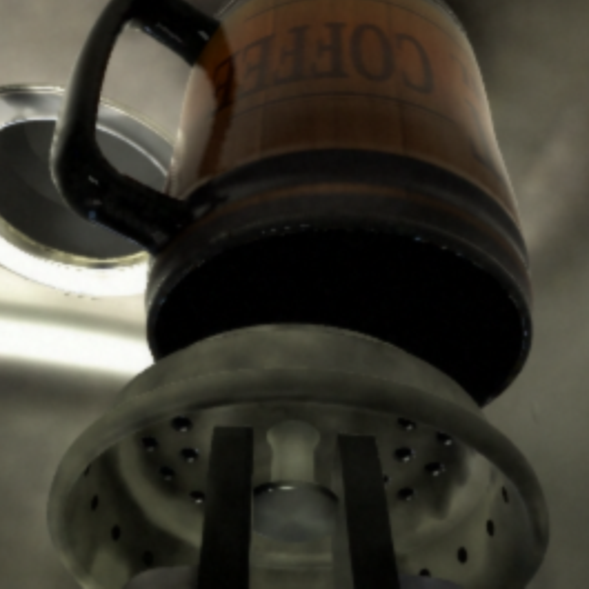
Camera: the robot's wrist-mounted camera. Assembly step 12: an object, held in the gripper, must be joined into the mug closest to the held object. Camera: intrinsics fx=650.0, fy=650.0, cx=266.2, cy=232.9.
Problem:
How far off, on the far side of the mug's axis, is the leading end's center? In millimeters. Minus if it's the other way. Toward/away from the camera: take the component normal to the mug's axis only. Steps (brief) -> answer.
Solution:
Leading end at [294, 436], mug at [335, 356]
Gap along the axis ≈ 21.5 mm
Pushed straight in, it lands at [296, 343]
Its miss has a component of 12.1 px towards the camera
Scale that way ≈ 2.54 px/mm
Offset = 12.1 / 2.54 = 4.8 mm
Answer: -4.8
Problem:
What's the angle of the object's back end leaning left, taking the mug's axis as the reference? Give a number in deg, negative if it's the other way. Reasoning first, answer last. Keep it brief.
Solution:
Leading end at [294, 436]
20 mm back along its center line: [292, 534]
If it were straight, that would be at [291, 543]
The difference has a component of 1.9 px right
At about 5.79 px/mm, that's 1.9 / 5.79 = 0.3 mm
Its back end leans asin(0.3 / 20) = 1° that way, so its leading end points left
Answer: -1
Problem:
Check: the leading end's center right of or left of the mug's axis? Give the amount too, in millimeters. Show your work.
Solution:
Leading end at [294, 436], mug at [335, 356]
Gap along the axis ≈ 21.5 mm
Pushed straight in, it lands at [296, 343]
Its miss has a component of 39.4 px left
Scale that way ≈ 4.55 px/mm
Offset = 39.4 / 4.55 = 8.7 mm
Answer: left, 8.7 mm
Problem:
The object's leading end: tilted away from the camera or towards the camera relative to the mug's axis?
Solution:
away
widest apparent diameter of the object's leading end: 325 px
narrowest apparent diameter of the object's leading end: 206 px
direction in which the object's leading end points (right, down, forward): [0.05, -0.59, 0.81]
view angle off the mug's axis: 57 degrees
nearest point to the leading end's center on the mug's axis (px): [338, 448]
